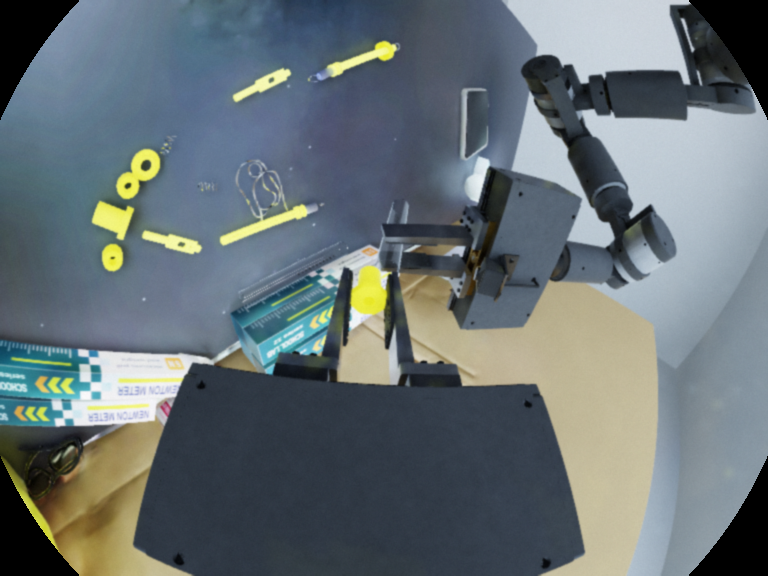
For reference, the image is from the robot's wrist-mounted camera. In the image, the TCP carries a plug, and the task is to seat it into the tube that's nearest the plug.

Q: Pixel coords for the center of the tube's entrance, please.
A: (386, 270)

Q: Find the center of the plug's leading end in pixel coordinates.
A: (369, 274)

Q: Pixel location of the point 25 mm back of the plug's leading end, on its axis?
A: (369, 298)

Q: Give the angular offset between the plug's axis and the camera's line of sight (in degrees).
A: 37 degrees

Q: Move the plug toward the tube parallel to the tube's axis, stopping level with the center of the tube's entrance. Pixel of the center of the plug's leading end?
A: (371, 267)

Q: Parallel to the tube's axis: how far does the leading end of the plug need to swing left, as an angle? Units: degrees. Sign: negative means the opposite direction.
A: -9

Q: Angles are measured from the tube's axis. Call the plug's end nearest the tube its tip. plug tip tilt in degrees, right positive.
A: -9

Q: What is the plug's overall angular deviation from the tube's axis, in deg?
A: 9 degrees
